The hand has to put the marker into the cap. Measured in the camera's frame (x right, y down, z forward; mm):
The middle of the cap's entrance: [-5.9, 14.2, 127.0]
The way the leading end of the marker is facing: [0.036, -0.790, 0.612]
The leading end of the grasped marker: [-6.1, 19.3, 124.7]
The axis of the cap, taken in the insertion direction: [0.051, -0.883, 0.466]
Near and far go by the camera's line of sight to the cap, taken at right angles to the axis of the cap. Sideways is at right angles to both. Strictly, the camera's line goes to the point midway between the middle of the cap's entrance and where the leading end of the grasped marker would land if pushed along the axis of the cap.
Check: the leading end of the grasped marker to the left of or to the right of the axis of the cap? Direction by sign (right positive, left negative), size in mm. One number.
0

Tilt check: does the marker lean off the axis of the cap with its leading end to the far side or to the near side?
Far side

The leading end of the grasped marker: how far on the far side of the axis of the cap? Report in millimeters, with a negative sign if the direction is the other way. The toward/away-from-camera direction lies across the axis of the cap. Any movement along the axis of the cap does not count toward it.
0
